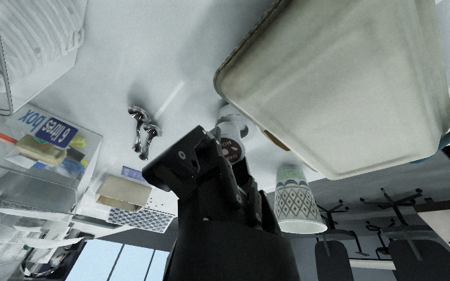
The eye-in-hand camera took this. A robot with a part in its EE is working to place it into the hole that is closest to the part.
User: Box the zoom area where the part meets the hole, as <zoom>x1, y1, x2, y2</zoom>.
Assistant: <zoom>180, 100, 280, 200</zoom>
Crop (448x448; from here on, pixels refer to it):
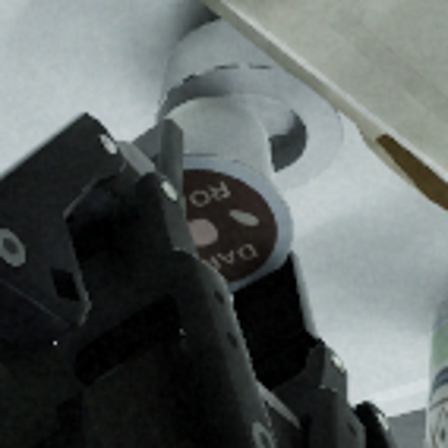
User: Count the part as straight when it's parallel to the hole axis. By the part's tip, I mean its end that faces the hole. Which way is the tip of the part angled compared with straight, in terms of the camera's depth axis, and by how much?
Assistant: Away from the camera, 15°
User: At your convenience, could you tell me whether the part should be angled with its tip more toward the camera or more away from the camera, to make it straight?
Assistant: Toward
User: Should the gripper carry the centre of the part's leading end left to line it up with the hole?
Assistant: no
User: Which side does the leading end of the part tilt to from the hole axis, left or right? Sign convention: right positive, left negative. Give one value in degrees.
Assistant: -1
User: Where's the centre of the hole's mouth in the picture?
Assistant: (247, 137)
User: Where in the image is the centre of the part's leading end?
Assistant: (212, 145)
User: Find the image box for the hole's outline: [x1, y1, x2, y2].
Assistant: [188, 94, 307, 175]
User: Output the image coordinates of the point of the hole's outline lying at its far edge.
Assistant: (241, 175)
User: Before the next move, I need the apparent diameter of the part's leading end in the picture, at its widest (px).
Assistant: 113 px
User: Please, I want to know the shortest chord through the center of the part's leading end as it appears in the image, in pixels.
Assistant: 93 px
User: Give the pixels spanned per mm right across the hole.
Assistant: 3.0
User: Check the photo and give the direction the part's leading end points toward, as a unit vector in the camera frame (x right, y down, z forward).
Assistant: [0.09, -0.58, 0.81]
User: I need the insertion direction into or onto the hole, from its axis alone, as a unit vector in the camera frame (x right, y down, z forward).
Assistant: [0.12, -0.77, 0.63]
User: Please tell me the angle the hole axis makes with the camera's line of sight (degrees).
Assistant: 47 degrees
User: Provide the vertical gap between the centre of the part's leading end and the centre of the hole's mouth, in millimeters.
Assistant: 5.8 mm
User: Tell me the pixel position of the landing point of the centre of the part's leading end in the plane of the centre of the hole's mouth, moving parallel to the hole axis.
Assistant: (214, 133)
